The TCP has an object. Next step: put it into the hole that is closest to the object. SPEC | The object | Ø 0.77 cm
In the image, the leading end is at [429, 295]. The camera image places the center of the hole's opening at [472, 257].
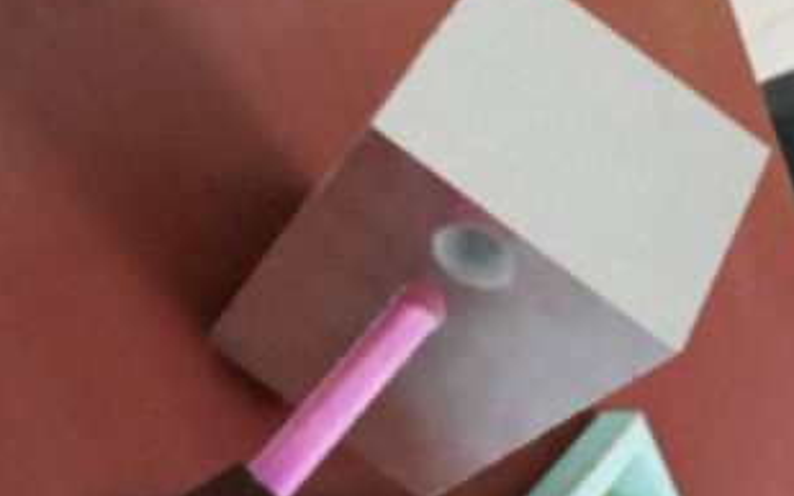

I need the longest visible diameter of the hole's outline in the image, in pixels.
85 px

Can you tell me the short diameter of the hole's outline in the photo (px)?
52 px

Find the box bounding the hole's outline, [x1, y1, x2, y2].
[433, 225, 511, 287]

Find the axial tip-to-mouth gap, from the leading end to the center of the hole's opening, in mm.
8.2 mm

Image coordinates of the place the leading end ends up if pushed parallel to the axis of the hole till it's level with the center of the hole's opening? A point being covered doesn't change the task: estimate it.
[451, 259]

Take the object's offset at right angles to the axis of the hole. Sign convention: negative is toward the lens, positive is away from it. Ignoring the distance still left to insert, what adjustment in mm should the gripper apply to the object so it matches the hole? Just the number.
-3.2

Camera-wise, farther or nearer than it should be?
Farther

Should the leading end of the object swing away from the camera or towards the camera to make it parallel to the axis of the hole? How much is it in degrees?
Away, 12 degrees

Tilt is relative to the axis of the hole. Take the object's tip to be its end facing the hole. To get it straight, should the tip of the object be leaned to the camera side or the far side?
Lean it 12° to the far side.
